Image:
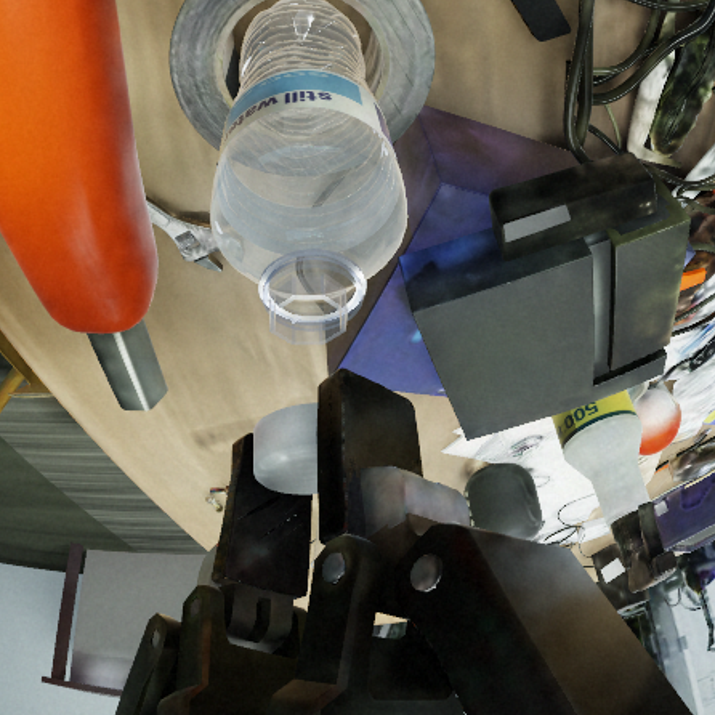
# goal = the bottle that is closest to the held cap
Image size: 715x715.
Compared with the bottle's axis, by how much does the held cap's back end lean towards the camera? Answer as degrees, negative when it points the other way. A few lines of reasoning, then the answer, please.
If it were straight, the held cap would be seen about 61° from end-on
It's seen about 64° from end-on
Its back end leans 64 - 61 = 3° farther from the camera, so its leading end points closer to the camera
Answer: -3
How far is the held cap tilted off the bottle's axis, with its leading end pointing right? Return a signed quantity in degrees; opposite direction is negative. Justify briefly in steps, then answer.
Leading end at (312, 430)
10 mm back along its center line: (316, 470)
If it were straight, that would be at (313, 470)
The difference has a component of 3.4 px right
At about 4.65 px/mm, that's 3.4 / 4.65 = 0.7 mm
Its back end leans asin(0.7 / 10) = 4° that way, so its leading end points left
Answer: -4
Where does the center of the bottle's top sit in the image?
(307, 321)
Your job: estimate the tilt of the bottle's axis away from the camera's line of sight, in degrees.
50 degrees
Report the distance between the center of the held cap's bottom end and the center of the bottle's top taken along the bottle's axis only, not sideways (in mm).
32.7 mm
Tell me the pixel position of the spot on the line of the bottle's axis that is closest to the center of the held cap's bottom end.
(310, 431)
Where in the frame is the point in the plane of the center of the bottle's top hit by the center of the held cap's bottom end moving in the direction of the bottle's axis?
(308, 321)
